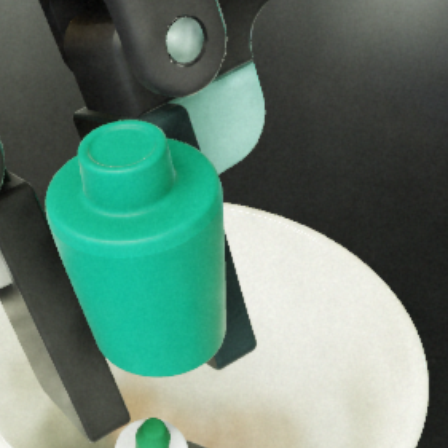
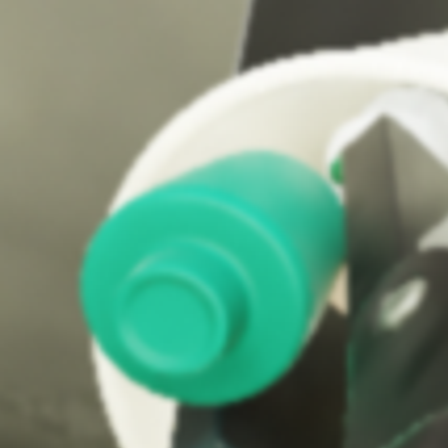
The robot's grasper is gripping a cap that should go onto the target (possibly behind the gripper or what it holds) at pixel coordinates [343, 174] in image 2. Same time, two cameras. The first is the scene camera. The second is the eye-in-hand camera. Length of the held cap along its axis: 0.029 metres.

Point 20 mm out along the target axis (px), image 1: (155, 331)
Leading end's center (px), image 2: (267, 228)
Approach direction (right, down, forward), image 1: [0.08, 0.67, 0.74]
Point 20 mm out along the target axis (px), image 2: (270, 225)
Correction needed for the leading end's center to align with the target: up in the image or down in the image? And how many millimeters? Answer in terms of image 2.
Up, 0.4 mm
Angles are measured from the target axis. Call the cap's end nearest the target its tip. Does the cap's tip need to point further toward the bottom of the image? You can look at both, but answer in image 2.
No
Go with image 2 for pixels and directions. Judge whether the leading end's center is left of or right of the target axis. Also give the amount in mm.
Left, 0.4 mm
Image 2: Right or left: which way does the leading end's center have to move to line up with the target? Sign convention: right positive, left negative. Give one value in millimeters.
0.4
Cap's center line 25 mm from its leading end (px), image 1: (130, 175)
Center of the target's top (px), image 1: (153, 425)
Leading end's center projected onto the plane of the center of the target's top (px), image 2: (339, 177)
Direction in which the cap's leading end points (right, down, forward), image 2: [0.13, -0.19, 0.97]
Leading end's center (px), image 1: (159, 330)
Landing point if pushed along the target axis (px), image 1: (157, 423)
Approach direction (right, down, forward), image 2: [0.25, -0.24, 0.94]
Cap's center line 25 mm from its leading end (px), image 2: (177, 302)
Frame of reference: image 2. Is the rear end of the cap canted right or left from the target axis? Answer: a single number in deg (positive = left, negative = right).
-7.4
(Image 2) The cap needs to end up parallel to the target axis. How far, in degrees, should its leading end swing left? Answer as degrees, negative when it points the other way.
-7.4
